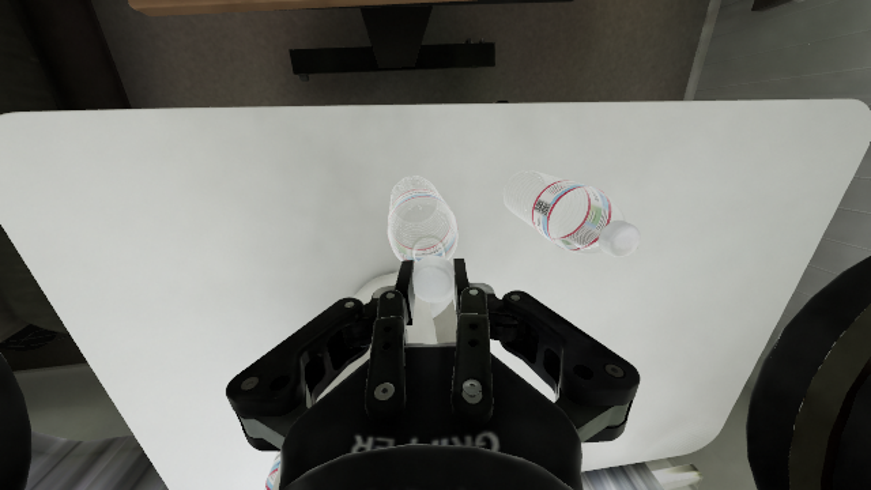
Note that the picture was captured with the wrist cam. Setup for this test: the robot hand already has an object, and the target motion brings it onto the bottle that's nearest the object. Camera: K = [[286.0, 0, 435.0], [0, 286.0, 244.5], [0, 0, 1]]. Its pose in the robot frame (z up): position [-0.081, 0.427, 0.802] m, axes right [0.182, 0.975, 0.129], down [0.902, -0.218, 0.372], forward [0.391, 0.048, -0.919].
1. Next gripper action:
Swing the object's tail end 8 degrees to the right, pivoting on its leading end. Then guide it straight on.
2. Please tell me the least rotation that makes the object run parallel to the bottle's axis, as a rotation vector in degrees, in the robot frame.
[-8, -2, 0]
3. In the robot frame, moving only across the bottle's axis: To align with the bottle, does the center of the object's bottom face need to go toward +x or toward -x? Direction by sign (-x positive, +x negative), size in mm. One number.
0.0
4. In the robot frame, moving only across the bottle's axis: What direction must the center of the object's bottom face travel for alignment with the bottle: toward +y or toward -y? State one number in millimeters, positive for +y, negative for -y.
0.5
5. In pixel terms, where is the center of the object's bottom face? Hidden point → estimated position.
(433, 275)
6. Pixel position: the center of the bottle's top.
(430, 257)
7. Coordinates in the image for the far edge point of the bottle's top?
(433, 271)
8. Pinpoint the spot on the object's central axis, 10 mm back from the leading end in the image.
(433, 283)
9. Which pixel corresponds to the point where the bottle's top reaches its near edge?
(426, 243)
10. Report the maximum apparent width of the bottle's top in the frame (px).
31 px
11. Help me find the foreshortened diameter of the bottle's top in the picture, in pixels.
28 px
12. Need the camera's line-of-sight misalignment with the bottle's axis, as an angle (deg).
25 degrees
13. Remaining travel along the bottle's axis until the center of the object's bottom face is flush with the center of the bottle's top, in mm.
26.9 mm
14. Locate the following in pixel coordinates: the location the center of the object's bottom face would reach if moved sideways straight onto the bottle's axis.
(434, 275)
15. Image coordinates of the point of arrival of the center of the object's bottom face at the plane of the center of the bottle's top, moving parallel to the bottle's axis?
(429, 257)
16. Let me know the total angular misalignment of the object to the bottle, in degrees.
8 degrees
